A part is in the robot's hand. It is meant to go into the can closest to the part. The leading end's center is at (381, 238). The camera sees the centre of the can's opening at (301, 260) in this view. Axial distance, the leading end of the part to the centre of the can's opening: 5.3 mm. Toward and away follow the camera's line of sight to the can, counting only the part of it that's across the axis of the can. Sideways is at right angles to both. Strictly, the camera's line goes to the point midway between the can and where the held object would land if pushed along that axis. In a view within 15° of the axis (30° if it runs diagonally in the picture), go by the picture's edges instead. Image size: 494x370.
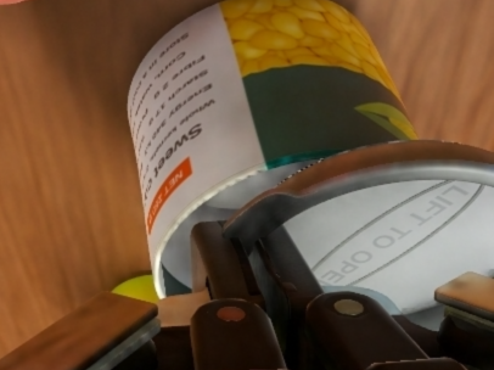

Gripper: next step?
Tilt the part's back end 7 degrees right, pivoting on its leading end. Shift the part 16.8 mm left and 6.0 mm to the far side. Then push it straight in.
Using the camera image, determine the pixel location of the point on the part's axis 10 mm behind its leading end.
(389, 278)
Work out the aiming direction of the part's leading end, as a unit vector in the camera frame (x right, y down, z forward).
[0.02, -0.81, 0.59]
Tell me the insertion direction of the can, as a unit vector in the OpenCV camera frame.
[-0.09, -0.77, 0.63]
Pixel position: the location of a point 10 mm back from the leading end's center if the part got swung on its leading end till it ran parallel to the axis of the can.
(395, 277)
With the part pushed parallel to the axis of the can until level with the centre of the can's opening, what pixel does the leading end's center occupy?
(373, 219)
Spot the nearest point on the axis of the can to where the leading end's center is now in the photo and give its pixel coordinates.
(307, 279)
